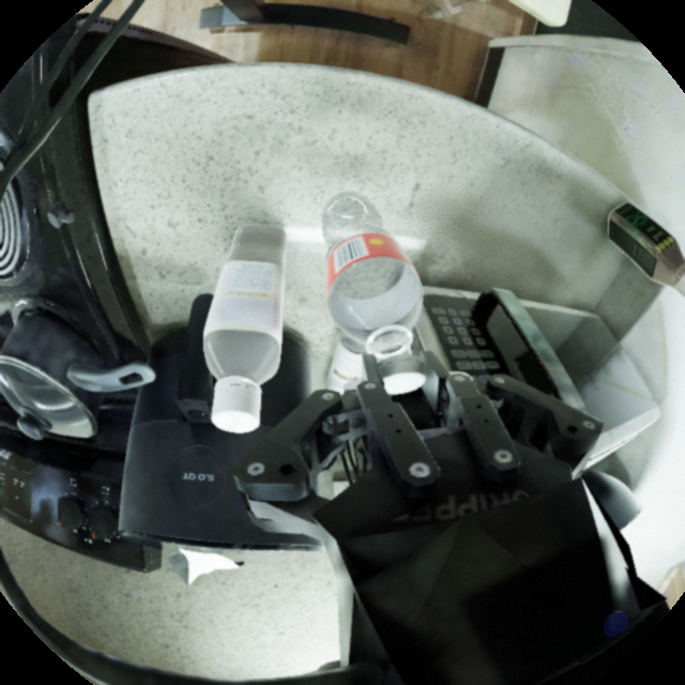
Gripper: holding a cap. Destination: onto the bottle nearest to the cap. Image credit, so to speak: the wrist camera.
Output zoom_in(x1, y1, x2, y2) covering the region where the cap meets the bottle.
zoom_in(320, 310, 430, 420)
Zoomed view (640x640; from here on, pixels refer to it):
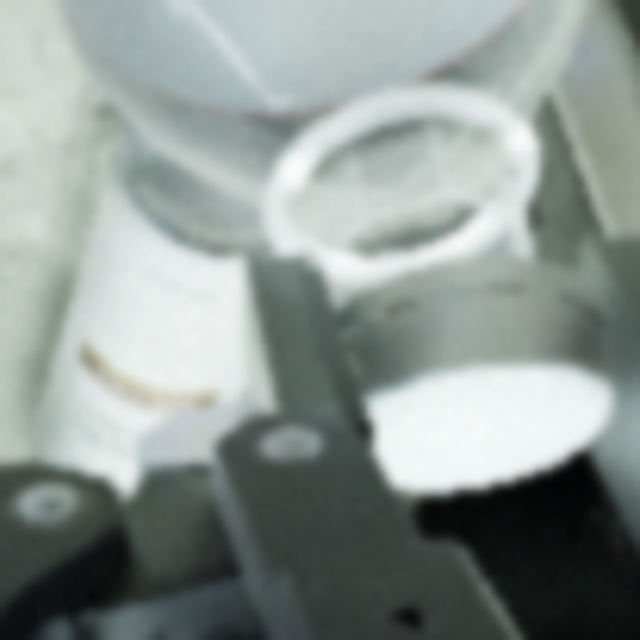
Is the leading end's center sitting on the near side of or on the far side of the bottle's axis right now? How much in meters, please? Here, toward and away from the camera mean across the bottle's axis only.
0.0046 m to the far side
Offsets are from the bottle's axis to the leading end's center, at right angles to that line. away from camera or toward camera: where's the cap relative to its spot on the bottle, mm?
away from camera, 4.6 mm
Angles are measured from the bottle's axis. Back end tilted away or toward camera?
away
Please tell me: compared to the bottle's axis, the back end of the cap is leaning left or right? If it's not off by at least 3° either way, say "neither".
left
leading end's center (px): (457, 329)
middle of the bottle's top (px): (425, 269)
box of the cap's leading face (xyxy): [316, 253, 598, 395]
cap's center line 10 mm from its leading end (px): (473, 421)
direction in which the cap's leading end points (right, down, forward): [-0.06, -0.83, 0.55]
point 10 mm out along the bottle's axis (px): (449, 352)
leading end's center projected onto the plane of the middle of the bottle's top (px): (446, 291)
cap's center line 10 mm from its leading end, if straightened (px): (481, 414)
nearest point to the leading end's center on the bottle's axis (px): (436, 307)
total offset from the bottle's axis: 0.0048 m
